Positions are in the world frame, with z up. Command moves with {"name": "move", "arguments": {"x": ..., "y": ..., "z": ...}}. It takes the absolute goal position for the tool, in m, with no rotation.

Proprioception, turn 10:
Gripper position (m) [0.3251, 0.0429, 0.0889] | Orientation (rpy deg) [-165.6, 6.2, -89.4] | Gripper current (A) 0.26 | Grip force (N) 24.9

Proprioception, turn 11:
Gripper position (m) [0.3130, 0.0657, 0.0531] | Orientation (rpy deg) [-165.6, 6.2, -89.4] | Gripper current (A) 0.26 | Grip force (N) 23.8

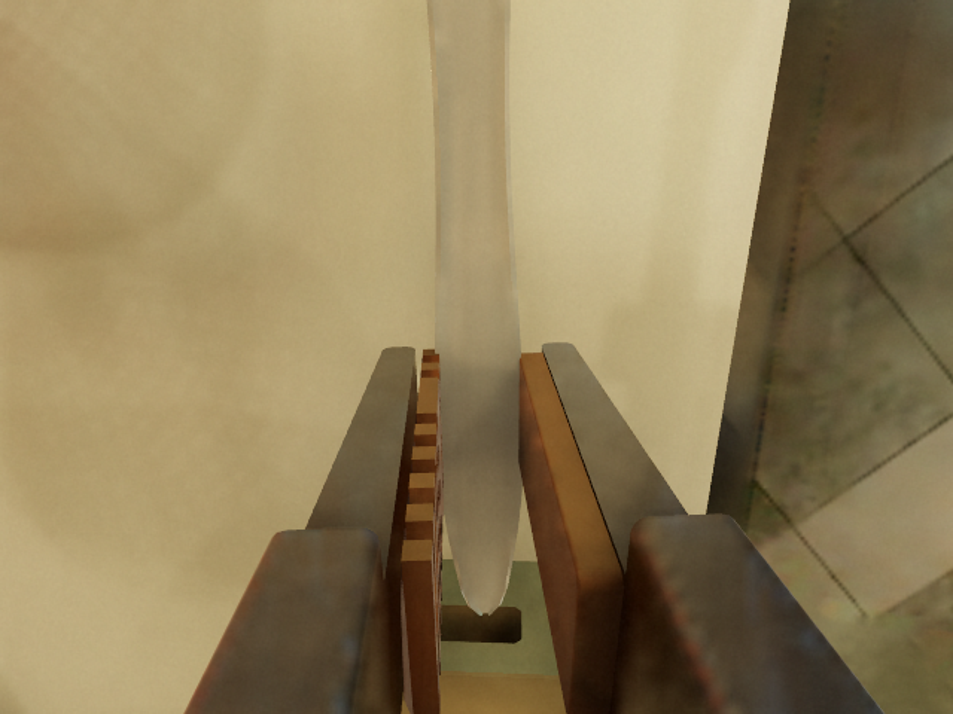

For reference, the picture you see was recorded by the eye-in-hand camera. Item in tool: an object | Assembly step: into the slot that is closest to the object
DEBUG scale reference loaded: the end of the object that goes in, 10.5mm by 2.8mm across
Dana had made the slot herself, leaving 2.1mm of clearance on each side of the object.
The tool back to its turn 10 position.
{"name": "move", "arguments": {"x": 0.3251, "y": 0.0429, "z": 0.0889}}
